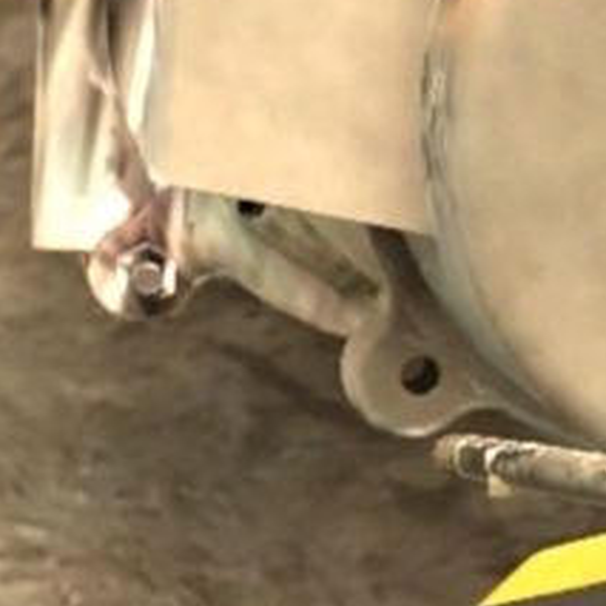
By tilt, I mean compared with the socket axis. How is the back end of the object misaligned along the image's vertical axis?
Tilted up

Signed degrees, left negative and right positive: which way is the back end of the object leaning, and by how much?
+3°

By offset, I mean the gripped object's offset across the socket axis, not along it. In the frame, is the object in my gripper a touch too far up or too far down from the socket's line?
down

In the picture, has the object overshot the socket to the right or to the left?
It has overshot to the left.
